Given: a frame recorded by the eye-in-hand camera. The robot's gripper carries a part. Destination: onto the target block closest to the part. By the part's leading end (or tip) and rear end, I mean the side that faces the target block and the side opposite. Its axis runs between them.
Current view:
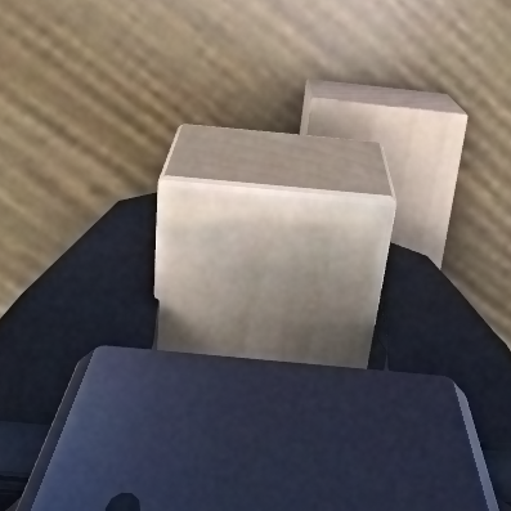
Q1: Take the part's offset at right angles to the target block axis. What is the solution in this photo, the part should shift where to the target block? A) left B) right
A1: B
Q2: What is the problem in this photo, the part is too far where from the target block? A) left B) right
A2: A
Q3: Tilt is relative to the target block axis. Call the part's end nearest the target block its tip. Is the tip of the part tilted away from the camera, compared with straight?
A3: No
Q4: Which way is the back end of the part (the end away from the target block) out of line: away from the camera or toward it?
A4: Away from the camera
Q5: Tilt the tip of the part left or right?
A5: Left
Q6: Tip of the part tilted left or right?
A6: Right
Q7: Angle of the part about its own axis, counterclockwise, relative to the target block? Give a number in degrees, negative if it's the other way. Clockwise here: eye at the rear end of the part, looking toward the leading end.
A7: 1
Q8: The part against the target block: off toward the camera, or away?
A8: toward the camera
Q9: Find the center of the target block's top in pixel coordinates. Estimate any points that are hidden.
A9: (367, 257)
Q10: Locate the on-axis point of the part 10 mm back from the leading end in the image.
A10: (259, 355)
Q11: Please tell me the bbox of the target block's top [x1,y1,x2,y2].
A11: [271, 96, 471, 402]
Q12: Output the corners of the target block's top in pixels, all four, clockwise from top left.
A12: (310, 96), (471, 113), (418, 402), (271, 390)
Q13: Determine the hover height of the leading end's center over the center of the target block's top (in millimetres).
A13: 22.0 mm
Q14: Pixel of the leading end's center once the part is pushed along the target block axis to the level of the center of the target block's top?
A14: (264, 237)
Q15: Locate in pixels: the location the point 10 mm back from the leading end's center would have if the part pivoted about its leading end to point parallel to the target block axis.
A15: (262, 346)
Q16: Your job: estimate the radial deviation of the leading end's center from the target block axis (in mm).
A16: 20.2 mm
